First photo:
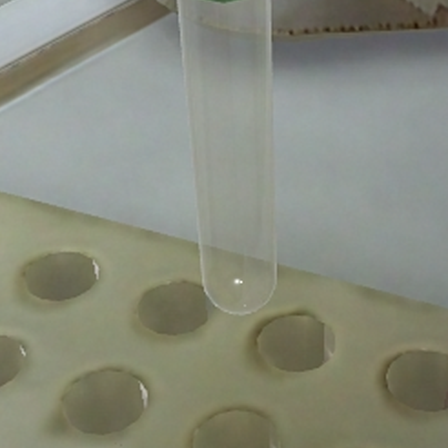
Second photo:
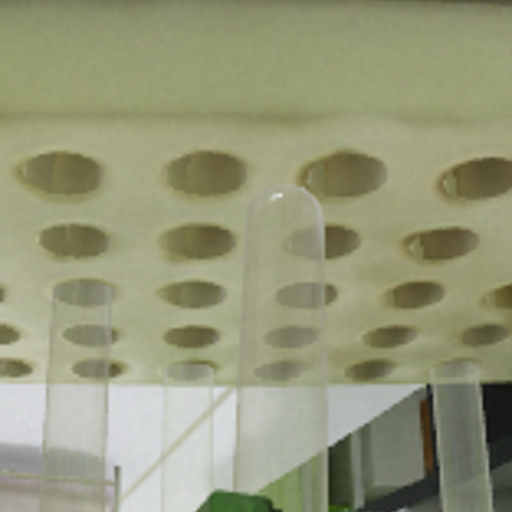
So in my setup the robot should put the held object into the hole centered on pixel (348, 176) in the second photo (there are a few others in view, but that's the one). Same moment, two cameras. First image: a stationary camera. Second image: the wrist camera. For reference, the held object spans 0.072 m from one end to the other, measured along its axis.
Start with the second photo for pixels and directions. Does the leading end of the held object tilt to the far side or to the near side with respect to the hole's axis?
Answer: Far side

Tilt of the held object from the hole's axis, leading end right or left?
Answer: Right

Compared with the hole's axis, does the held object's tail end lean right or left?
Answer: Left

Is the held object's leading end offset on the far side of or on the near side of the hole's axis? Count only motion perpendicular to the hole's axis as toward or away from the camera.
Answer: Near side

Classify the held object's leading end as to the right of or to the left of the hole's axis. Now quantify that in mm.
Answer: Left, 9.4 mm

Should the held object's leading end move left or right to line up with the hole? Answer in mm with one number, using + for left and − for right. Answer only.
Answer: -9.4
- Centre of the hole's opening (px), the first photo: (296, 342)
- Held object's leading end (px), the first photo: (241, 307)
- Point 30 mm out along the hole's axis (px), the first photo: (298, 183)
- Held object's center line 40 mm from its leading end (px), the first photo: (226, 51)
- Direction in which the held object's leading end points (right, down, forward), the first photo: [0.01, 0.75, 0.66]
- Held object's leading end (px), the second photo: (285, 191)
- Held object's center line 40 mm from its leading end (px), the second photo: (281, 452)
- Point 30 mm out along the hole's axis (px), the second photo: (363, 368)
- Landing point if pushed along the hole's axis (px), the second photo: (284, 172)
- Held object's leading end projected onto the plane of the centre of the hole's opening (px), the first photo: (241, 322)

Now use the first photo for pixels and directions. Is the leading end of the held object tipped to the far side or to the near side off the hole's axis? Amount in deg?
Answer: Near side, 8°

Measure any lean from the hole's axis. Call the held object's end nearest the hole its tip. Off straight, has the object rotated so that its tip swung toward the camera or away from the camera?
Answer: Toward the camera
